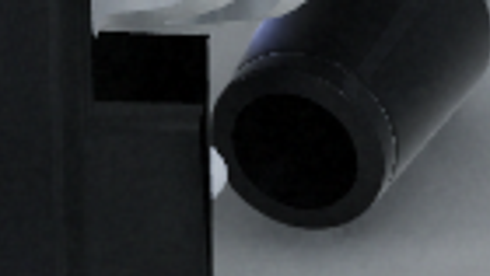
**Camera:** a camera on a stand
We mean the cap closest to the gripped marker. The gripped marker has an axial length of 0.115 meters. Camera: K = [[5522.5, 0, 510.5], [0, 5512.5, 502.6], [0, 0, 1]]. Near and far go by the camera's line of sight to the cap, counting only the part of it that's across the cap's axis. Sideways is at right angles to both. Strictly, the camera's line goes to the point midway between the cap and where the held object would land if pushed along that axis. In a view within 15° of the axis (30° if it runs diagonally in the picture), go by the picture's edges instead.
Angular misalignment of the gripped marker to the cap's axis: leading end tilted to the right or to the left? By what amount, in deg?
6° right

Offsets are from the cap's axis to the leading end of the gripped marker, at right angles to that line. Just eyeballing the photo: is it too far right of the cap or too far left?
It's too far left.

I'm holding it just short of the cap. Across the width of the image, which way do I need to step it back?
To the right.
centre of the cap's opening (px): (294, 151)
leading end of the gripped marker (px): (203, 162)
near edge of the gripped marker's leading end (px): (218, 142)
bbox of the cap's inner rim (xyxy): [232, 93, 357, 208]
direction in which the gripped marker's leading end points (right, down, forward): [0.40, -0.48, 0.78]
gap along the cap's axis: 6.8 mm
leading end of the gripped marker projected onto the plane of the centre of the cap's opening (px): (234, 121)
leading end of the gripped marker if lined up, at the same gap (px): (264, 193)
